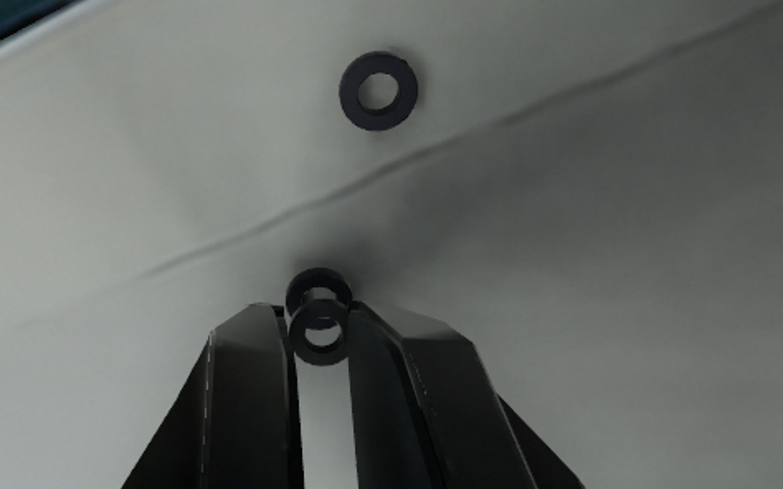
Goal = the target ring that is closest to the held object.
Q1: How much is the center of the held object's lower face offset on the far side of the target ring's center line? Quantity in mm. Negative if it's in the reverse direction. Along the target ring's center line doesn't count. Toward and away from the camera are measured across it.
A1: 2.1

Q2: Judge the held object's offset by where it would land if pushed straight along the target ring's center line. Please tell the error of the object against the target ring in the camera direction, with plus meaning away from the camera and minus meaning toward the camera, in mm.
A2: +2.1 mm

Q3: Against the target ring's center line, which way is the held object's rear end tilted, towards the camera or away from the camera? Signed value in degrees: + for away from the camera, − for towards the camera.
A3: -11
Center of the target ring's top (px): (319, 303)
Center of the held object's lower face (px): (322, 329)
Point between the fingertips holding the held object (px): (322, 317)
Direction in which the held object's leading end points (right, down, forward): [-0.01, -0.37, 0.93]
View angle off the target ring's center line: 32°
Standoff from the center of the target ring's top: 3.5 mm
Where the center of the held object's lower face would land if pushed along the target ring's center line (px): (320, 315)
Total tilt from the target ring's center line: 11°
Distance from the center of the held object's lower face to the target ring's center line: 2.1 mm
